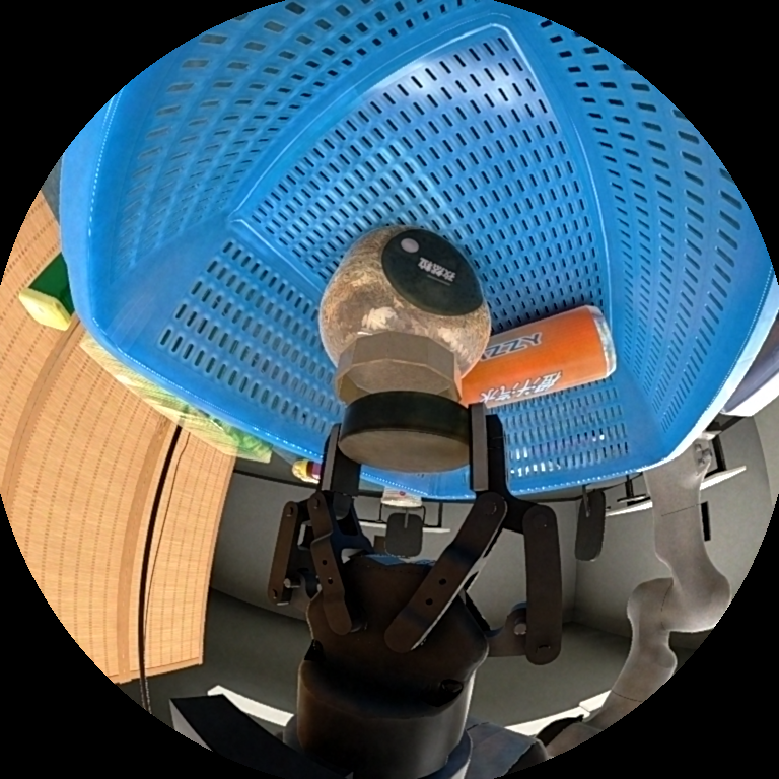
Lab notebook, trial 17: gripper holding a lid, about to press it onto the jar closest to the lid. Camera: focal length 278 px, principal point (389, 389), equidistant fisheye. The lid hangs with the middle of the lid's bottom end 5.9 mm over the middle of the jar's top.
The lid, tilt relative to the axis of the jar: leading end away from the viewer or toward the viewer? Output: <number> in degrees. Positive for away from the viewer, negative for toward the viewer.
1
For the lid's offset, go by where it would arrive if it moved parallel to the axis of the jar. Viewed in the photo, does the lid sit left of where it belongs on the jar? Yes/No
No
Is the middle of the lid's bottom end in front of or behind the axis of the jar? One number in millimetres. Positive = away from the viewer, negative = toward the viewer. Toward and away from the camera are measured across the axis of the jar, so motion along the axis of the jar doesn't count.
14.7
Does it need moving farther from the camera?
No.
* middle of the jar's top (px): (396, 397)
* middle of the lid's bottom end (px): (409, 423)
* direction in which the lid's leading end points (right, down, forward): [0.10, -0.85, 0.51]
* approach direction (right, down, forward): [0.10, -0.86, 0.50]
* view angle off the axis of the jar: 61 degrees
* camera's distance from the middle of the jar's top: 12.7 cm
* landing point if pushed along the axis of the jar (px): (410, 412)
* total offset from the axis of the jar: 16.5 mm
